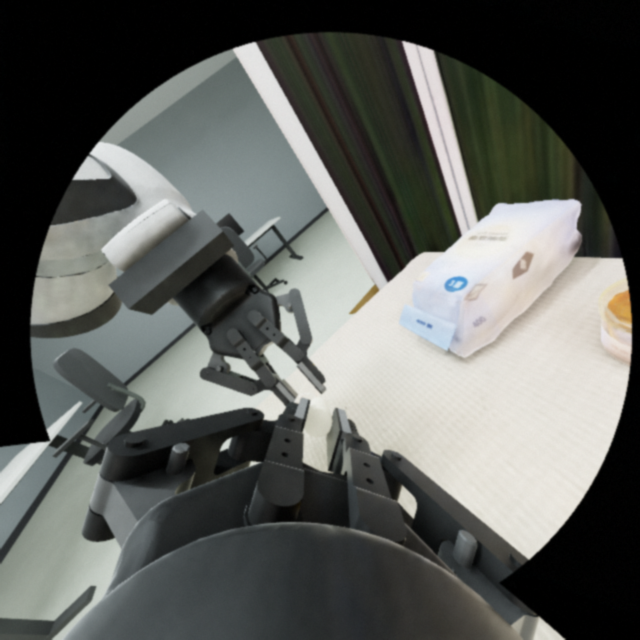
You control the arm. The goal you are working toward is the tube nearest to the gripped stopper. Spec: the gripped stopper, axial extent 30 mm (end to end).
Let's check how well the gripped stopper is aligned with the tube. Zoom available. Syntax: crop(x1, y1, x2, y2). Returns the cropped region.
crop(250, 370, 350, 470)
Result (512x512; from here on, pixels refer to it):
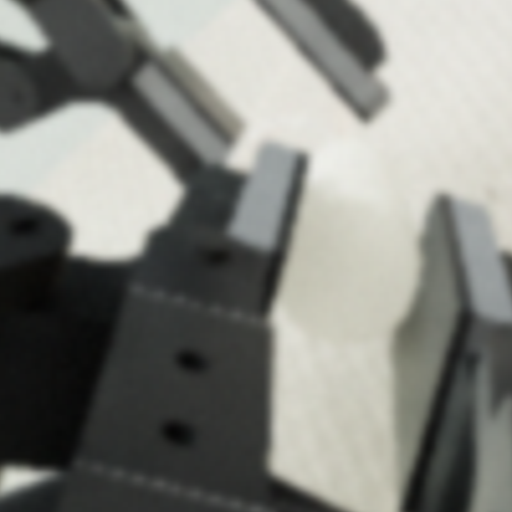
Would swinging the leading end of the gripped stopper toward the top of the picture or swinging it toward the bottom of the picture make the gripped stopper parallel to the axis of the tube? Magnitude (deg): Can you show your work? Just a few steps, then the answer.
Leading end at [350, 192]
30 mm back along its center line: [346, 270]
If it were straight, that would be at [348, 244]
The difference has a component of 26.6 px toward the bottom of the picture
At about 8.37 px/mm, that's 26.6 / 8.37 = 3.2 mm
Its rear end leans asin(3.2 / 30) = 6° that way, so its leading end points toward the top of the picture
So: down, 6°
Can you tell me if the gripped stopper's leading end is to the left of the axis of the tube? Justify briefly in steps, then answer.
Leading end at [350, 192], tube at [289, 185]
Gap along the axis ≈ 2.3 mm
Pushed straight in, it lands at [350, 189]
Its miss has a component of 60.8 px right
Scale that way ≈ 6.55 px/mm
Offset = 60.8 / 6.55 = 9.3 mm
So: no
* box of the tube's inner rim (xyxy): [231, 125, 346, 245]
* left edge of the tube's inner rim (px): [231, 185]
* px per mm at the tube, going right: 6.5
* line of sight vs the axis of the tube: 12°
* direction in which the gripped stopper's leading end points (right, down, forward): [0.01, 0.05, 1.00]
